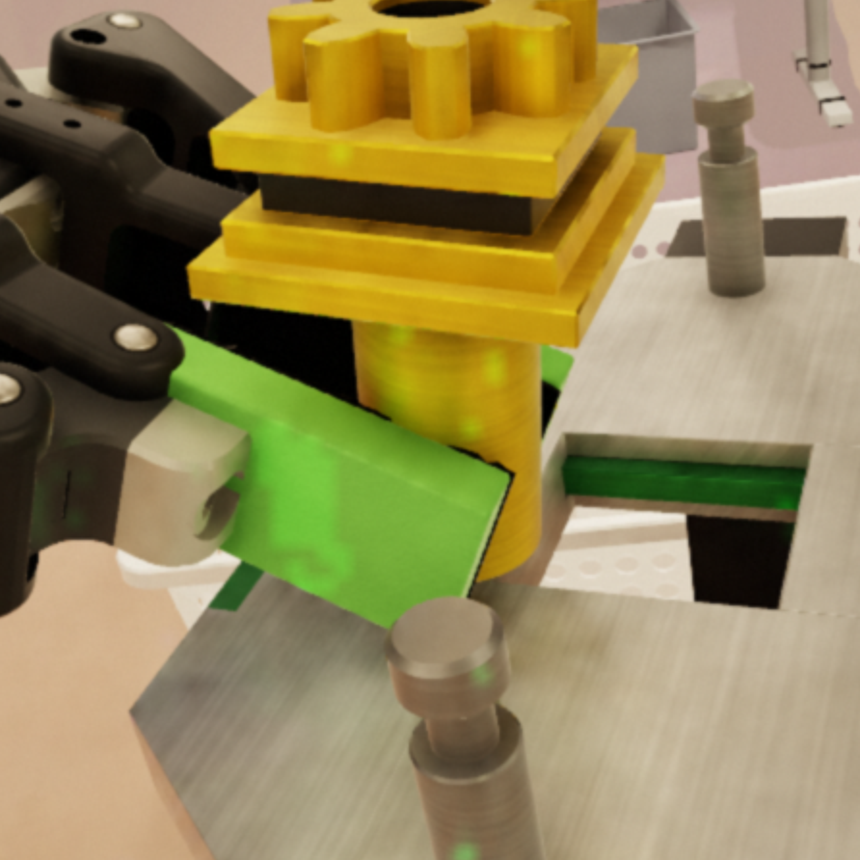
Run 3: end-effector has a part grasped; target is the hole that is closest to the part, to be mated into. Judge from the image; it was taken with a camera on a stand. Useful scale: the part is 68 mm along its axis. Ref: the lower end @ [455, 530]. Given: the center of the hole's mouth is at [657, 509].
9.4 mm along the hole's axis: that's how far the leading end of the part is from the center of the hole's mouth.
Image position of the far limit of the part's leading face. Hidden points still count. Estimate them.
[454, 480]
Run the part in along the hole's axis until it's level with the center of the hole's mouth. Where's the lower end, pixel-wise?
[467, 588]
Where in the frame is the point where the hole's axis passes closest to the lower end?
[651, 452]
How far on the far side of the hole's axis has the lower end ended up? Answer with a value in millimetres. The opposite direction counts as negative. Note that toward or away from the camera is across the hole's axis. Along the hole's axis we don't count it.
-11.8
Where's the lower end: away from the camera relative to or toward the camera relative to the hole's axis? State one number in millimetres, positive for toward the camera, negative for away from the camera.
11.8
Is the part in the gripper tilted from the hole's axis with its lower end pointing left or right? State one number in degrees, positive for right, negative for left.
-7
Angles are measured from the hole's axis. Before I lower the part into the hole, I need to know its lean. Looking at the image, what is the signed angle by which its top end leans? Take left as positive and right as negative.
-7°
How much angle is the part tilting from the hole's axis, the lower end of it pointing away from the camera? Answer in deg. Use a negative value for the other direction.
2
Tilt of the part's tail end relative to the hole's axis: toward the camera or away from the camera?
Toward
